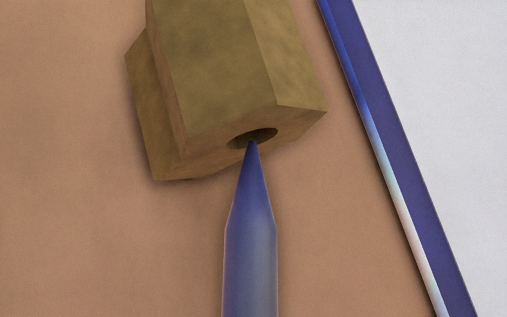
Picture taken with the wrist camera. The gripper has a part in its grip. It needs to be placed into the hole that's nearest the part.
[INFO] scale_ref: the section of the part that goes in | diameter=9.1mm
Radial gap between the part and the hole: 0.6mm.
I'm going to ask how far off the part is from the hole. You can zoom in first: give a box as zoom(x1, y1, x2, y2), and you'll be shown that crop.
zoom(150, 47, 420, 317)
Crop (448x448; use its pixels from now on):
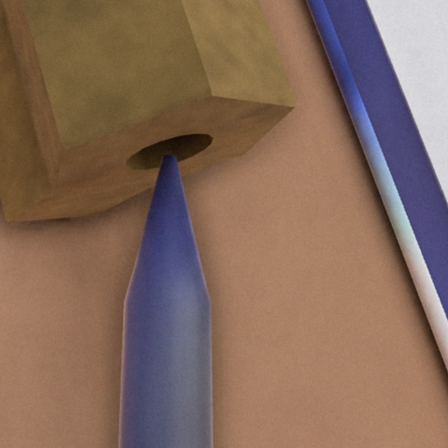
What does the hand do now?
Swing the part's back end 17° right, pivoting on its leading end. Move the part 2 mm farther from the camera. Then push it straight in.
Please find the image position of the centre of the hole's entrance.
[169, 152]
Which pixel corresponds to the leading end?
[169, 156]
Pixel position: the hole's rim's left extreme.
[125, 166]
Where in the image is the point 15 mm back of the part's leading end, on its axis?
[167, 294]
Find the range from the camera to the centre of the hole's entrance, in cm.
6.9 cm
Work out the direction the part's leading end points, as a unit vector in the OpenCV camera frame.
[0.01, -0.98, 0.20]
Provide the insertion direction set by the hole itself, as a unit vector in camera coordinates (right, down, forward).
[-0.29, -0.93, 0.22]
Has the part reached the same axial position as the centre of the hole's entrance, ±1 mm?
Yes
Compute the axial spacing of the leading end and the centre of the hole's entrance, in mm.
1
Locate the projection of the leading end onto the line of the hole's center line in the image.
[171, 160]
